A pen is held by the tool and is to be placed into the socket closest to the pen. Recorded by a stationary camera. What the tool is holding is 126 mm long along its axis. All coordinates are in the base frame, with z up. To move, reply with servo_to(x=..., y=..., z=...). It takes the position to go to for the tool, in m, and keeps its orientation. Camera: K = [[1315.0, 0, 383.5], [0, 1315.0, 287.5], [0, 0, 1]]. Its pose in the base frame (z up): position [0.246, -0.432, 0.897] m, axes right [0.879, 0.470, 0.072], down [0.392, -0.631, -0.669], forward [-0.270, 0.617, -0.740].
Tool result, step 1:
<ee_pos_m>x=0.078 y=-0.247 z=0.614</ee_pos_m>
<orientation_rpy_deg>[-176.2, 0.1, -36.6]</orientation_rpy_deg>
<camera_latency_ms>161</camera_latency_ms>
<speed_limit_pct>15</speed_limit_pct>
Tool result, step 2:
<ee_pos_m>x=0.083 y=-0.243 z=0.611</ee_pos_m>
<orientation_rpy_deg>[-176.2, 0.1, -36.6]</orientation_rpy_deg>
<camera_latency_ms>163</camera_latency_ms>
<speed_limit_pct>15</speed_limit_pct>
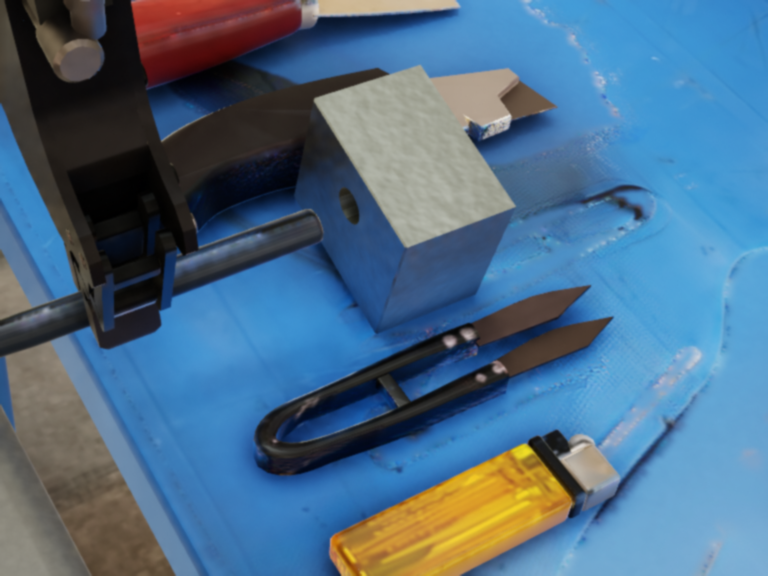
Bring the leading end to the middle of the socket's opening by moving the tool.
servo_to(x=0.085, y=-0.228, z=0.607)

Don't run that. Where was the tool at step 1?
x=0.078 y=-0.247 z=0.614

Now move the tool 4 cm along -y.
servo_to(x=0.083, y=-0.283, z=0.611)
